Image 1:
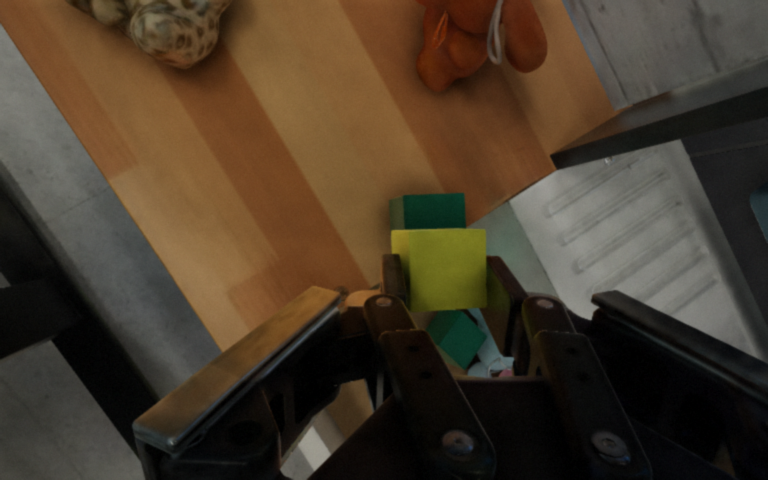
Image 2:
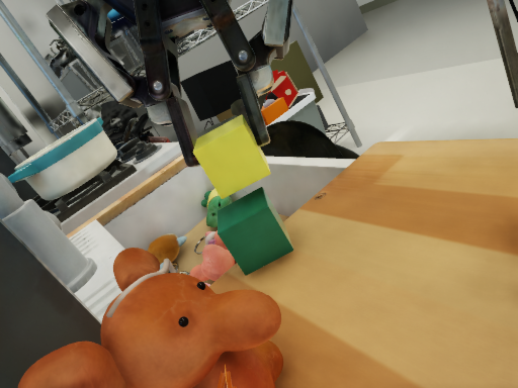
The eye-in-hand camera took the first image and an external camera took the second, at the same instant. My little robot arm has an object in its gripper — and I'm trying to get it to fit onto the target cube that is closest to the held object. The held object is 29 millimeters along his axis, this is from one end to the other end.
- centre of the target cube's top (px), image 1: (436, 226)
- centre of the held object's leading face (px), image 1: (425, 263)
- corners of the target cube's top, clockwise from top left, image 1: (402, 194), (465, 192), (468, 256), (406, 261)
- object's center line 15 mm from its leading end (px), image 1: (436, 266)
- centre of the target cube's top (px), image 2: (240, 208)
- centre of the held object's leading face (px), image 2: (245, 178)
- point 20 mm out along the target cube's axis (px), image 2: (221, 177)
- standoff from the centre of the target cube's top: 8.3 mm
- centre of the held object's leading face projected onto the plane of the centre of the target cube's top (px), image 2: (252, 190)
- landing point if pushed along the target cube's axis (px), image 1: (419, 261)

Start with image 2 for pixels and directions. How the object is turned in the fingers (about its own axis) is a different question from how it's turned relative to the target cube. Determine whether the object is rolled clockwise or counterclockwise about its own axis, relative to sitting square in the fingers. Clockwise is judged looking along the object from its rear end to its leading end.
counterclockwise

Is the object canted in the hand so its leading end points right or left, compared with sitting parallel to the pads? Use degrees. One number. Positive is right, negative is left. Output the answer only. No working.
9

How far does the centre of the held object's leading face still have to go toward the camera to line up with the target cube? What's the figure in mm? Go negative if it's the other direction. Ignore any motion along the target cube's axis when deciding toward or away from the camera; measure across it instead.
14.0

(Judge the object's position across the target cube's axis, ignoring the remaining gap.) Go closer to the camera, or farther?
Closer.

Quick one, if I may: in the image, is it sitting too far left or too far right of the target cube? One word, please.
right

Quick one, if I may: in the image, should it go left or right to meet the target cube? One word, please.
left
